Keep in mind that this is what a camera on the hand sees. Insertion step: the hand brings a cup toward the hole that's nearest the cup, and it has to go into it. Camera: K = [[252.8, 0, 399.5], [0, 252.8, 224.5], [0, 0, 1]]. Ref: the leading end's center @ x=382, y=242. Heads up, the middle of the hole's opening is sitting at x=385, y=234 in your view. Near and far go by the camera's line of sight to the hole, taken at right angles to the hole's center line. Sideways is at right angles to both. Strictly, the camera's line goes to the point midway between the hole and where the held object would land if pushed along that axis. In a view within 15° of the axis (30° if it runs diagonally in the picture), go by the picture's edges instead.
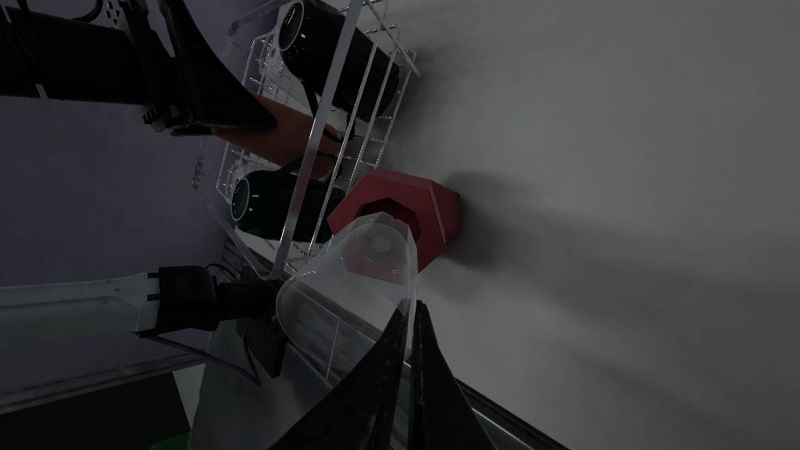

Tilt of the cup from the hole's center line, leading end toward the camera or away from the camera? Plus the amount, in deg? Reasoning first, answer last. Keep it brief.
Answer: If it were straight, the cup would be seen about 26° from end-on
It's seen about 36° from end-on
Its tail end leans 36 - 26 = 10° away from the camera, so its leading end points toward the camera
=> toward, 10°
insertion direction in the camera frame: [0.13, -0.32, 0.94]
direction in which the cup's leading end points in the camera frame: [0.18, -0.47, 0.86]
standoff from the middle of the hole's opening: 15.0 mm
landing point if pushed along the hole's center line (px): x=385, y=234
